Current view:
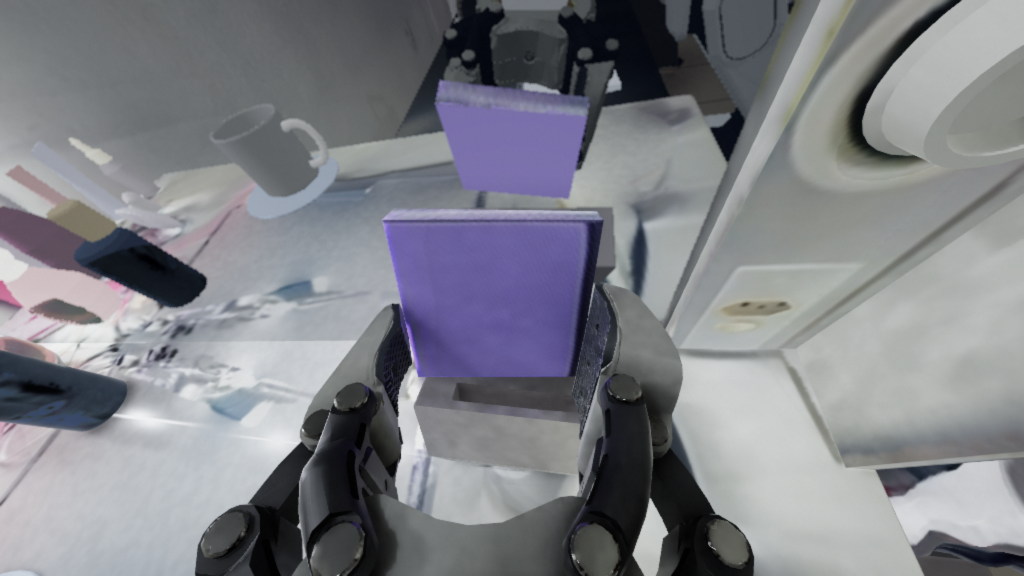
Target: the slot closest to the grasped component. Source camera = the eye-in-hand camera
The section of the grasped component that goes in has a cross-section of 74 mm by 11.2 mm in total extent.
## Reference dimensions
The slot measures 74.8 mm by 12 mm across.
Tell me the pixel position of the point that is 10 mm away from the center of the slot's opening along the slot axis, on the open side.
(519, 386)

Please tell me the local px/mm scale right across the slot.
1.8

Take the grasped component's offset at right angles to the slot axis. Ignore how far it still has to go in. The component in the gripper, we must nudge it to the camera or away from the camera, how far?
Away from the camera, 8.2 mm.

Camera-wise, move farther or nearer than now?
Farther

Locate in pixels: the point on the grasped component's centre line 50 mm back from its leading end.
(496, 283)

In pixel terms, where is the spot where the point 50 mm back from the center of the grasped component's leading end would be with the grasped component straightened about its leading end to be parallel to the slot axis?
(494, 284)

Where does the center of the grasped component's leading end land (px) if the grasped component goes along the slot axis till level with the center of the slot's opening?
(499, 411)

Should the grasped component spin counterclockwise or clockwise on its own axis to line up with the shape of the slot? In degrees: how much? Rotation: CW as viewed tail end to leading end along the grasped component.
clockwise, 7°

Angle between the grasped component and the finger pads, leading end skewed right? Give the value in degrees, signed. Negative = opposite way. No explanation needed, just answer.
-1

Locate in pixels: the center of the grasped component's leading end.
(498, 369)

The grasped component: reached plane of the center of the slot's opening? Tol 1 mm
no
